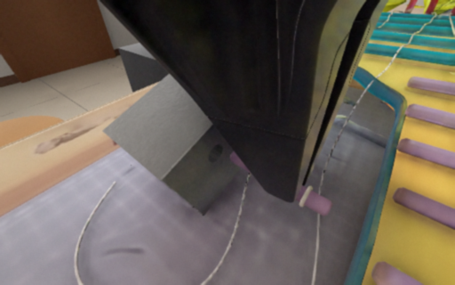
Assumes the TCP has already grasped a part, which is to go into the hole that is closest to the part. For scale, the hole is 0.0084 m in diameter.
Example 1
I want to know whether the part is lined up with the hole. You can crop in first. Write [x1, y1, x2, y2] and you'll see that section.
[170, 100, 270, 200]
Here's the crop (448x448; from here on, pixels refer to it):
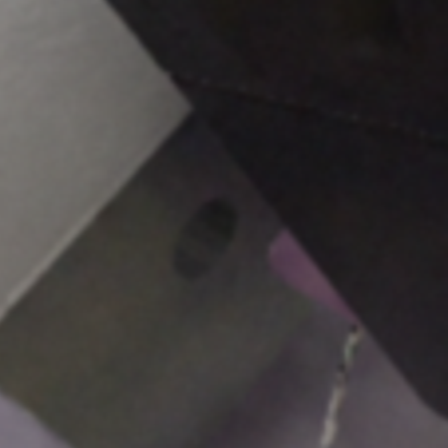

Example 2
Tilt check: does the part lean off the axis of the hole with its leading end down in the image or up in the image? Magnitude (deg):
down, 1 degree

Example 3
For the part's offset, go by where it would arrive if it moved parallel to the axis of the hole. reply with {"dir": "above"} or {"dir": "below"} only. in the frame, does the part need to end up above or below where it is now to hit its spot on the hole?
{"dir": "below"}

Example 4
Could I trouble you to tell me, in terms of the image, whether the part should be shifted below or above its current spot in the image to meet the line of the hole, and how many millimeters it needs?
Below, 3.0 mm

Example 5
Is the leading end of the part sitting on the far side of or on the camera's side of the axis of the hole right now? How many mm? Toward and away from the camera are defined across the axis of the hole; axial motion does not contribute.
far side, 6.0 mm

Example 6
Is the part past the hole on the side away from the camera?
Yes

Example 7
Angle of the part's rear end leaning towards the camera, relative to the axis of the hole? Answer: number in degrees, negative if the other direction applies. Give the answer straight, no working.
+1

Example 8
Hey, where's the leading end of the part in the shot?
(282, 246)

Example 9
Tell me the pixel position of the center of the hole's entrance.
(206, 238)

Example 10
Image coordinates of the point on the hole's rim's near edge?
(184, 226)

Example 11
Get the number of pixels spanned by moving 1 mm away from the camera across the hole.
5.5

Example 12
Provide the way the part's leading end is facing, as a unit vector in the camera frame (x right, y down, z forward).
[-0.77, -0.41, 0.49]

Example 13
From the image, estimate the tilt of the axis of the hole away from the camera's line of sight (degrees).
60 degrees

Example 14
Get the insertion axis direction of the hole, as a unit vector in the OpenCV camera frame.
[-0.77, -0.42, 0.48]

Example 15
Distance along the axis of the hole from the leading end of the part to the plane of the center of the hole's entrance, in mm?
4.1 mm

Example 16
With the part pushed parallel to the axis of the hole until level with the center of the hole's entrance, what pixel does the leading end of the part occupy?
(248, 227)
